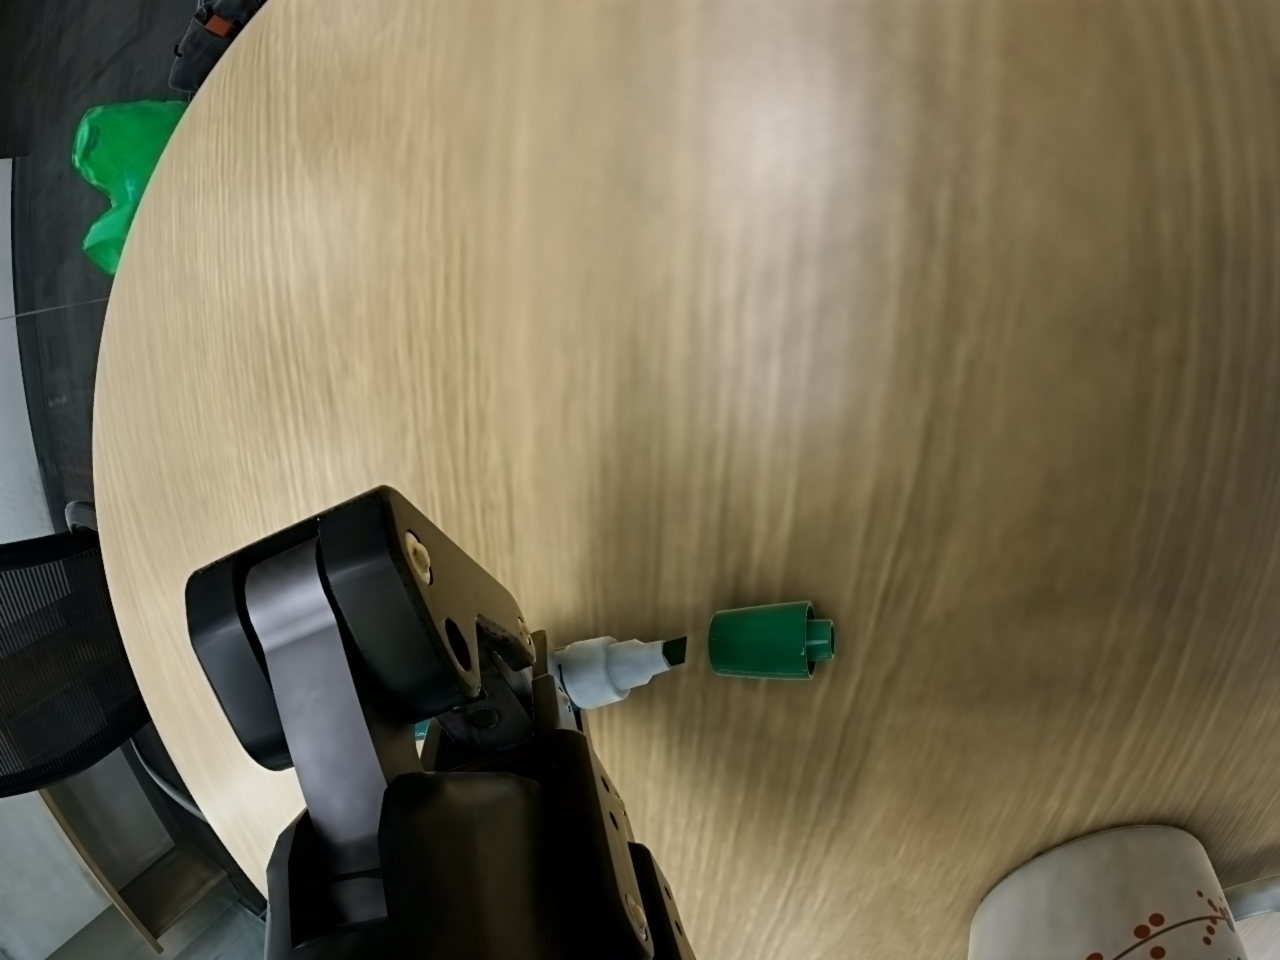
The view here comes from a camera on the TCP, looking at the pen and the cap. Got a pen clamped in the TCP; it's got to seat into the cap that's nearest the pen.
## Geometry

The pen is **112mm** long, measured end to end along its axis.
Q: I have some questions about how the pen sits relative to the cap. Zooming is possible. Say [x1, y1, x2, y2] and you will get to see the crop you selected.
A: [550, 570, 770, 790]
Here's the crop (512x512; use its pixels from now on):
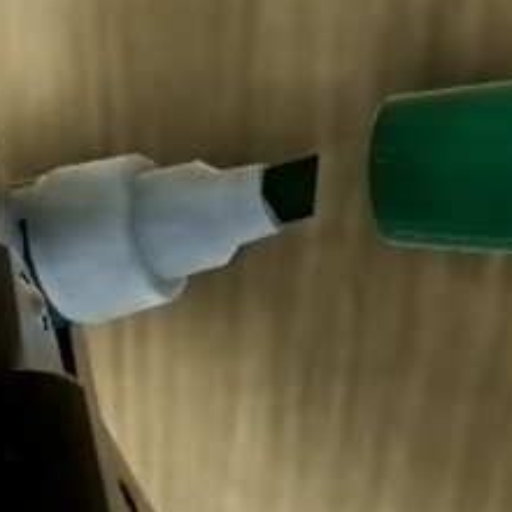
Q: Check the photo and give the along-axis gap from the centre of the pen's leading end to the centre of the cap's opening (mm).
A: 4.3 mm
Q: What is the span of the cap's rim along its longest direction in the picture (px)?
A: 127 px
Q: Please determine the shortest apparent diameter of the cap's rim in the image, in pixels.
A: 38 px
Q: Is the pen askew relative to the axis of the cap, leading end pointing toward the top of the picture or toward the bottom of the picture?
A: up
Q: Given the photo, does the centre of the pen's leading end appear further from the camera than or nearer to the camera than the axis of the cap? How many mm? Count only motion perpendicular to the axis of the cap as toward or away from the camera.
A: nearer, 8.5 mm
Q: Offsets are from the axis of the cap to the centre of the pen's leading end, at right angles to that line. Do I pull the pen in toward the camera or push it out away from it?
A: Push it out away from the camera, 8.5 mm.
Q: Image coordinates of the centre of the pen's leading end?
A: (323, 175)
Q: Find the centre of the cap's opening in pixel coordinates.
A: (390, 170)
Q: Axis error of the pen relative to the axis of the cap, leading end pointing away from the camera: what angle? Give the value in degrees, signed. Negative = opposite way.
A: +3
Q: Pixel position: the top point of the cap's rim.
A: (389, 106)
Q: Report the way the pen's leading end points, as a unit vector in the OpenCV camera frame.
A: [0.91, -0.32, -0.27]
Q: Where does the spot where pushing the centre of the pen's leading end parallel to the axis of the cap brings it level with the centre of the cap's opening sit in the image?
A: (364, 175)
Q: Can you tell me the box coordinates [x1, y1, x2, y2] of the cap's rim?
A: [370, 106, 408, 233]
